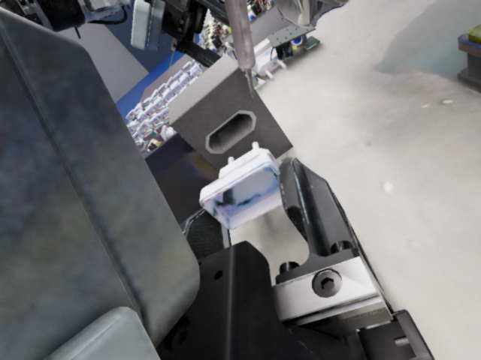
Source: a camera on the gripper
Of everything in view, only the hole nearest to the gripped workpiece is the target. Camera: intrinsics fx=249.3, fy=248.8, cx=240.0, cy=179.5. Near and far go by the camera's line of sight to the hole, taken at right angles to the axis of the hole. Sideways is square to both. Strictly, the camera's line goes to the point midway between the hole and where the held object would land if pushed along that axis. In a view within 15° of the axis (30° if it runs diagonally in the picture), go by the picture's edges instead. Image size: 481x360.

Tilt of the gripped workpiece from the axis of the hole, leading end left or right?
right

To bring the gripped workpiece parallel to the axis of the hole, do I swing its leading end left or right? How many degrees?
left, 10°

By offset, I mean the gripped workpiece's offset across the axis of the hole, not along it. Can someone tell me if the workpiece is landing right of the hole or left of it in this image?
It's landing right of it.

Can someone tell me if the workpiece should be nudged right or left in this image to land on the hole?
It should be nudged left.

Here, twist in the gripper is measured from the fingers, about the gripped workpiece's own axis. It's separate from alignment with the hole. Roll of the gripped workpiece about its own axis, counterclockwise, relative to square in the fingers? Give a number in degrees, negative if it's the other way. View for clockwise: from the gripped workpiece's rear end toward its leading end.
+1

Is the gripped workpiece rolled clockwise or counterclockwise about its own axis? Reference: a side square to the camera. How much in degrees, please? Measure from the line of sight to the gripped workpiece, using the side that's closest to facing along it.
counterclockwise, 30°

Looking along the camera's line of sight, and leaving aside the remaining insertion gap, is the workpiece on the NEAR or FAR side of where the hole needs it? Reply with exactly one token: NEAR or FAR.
FAR

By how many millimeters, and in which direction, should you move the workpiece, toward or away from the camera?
3.0 mm toward the camera
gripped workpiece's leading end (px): (242,150)
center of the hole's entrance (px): (230,133)
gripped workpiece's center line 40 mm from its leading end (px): (246,189)
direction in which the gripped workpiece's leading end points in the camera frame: [-0.05, -0.61, 0.79]
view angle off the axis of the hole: 28°
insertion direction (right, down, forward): [-0.22, -0.58, 0.78]
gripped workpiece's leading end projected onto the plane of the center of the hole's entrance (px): (235,134)
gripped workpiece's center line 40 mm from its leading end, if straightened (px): (260,187)
